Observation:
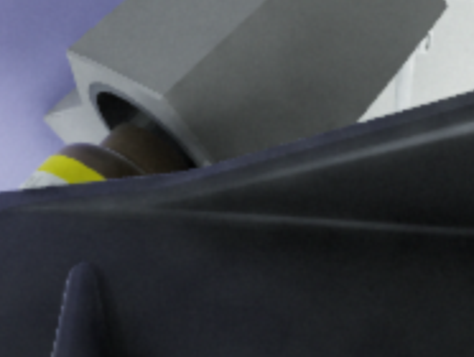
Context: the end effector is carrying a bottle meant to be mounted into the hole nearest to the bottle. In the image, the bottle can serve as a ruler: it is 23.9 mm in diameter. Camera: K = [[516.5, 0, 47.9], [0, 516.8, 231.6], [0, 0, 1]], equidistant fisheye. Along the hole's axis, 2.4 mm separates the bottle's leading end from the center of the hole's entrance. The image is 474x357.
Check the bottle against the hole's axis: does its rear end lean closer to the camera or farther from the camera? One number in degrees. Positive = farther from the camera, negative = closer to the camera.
-10
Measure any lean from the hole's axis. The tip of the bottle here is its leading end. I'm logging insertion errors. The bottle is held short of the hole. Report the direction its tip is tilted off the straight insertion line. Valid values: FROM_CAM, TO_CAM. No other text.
FROM_CAM
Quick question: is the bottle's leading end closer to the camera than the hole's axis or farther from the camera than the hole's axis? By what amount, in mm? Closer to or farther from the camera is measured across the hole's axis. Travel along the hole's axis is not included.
Closer, 6 mm
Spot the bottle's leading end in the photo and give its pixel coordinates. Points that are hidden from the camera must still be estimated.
[154, 163]
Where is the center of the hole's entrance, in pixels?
[157, 159]
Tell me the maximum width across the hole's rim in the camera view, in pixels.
178 px
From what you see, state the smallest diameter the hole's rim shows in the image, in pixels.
43 px
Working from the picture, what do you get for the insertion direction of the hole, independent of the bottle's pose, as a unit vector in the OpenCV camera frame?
[0.72, -0.69, -0.01]
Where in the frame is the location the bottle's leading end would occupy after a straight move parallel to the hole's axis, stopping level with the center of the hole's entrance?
[165, 152]
